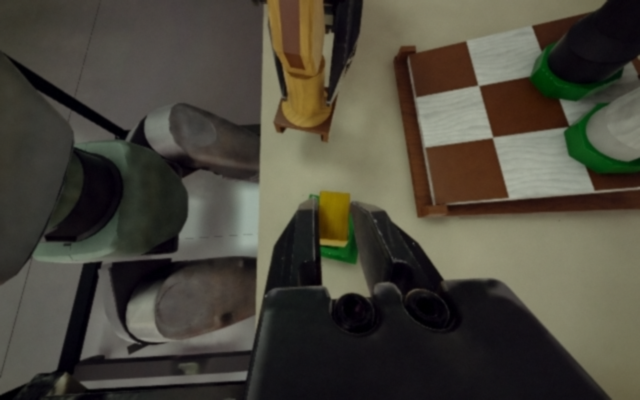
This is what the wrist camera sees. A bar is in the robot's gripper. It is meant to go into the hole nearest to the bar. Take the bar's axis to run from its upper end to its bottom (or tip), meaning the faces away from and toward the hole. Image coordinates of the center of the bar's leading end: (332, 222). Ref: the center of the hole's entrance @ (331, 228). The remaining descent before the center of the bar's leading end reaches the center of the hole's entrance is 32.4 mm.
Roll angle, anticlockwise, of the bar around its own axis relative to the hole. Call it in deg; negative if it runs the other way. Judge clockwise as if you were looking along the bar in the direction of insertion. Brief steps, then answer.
Across its bottom, its midline runs from (318, 221) to (346, 223)
Matched to the hole, that would run from (318, 219) to (346, 225)
So it's rolled about 7° anticlockwise
So: 7
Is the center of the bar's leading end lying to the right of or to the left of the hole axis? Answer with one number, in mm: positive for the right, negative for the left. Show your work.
Bottom at (332, 222), hole at (331, 228)
Gap along the axis ≈ 32.4 mm
Pushed straight in, it lands at (329, 229)
Its miss has a component of 2.3 px to the left
Scale that way ≈ 1.4 px/mm
Offset = 2.3 / 1.4 = 1.6 mm
So: -1.6
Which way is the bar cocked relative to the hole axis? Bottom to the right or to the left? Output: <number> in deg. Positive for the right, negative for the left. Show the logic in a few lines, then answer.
Bottom at (332, 222)
10 mm back along its center line: (333, 217)
If it were straight, that would be at (333, 219)
The difference has a component of 0.2 px to the left
At about 1.93 px/mm, that's 0.2 / 1.93 = 0.1 mm
Its upper end leans asin(0.1 / 10) = 1° that way, so its bottom points to the right
So: 1
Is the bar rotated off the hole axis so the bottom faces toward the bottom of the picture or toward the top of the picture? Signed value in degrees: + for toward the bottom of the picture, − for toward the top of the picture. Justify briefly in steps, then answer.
Bottom at (332, 222)
10 mm back along its center line: (333, 217)
If it were straight, that would be at (333, 219)
The difference has a component of 2.5 px toward the top of the picture
At about 1.91 px/mm, that's 2.5 / 1.91 = 1.3 mm
Its upper end leans asin(1.3 / 10) = 7° that way, so its bottom points toward the bottom of the picture
So: 7
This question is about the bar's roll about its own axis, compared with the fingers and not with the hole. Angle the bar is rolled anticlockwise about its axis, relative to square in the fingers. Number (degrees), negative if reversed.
-8
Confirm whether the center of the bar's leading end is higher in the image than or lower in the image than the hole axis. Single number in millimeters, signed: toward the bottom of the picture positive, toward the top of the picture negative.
0.2
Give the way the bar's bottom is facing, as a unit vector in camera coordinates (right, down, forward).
[0.01, 0.37, 0.93]
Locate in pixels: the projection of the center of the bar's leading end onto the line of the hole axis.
(335, 222)
